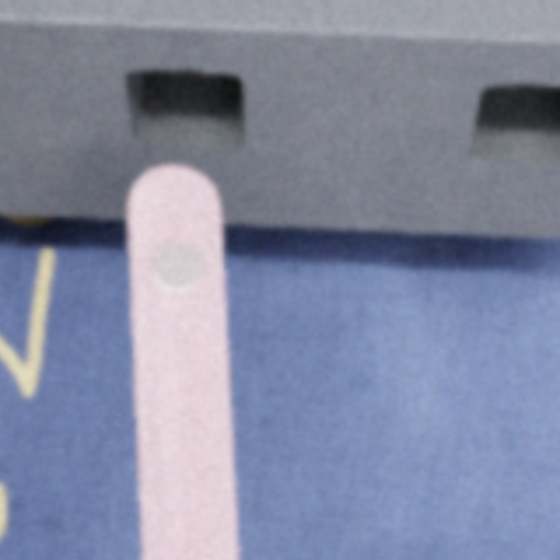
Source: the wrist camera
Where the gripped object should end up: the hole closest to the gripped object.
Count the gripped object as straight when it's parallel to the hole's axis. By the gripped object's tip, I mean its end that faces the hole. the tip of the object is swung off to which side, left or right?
left
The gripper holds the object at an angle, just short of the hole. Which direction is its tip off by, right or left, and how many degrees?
Left, 7 degrees
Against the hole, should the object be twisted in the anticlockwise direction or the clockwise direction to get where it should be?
anticlockwise
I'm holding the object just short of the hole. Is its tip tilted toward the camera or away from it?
Toward the camera.
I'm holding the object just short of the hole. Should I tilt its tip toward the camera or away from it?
Away from the camera.
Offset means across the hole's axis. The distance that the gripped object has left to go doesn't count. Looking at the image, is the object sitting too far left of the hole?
Yes
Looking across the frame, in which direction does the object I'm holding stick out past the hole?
To the left.
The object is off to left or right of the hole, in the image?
Left
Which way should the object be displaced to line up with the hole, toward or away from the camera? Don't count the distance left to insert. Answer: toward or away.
away
